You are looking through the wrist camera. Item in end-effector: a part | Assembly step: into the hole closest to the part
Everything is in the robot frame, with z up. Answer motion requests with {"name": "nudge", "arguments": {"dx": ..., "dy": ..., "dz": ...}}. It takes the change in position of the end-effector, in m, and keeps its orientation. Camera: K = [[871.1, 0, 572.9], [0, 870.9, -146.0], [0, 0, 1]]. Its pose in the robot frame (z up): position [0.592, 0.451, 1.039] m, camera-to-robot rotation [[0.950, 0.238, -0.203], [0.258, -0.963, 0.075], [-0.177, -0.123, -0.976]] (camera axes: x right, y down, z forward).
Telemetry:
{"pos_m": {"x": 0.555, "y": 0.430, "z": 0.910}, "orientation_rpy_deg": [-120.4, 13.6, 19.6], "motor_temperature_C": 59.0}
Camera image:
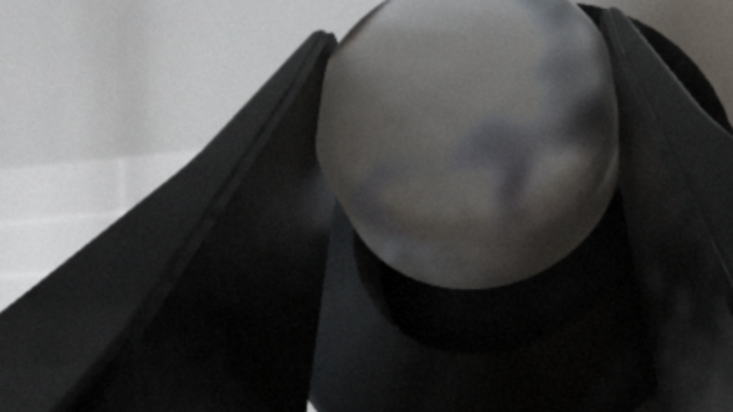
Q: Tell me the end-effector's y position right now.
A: 0.430 m
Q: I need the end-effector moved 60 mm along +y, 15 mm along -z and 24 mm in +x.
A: {"name": "nudge", "arguments": {"dx": 0.024, "dy": 0.060, "dz": -0.015}}
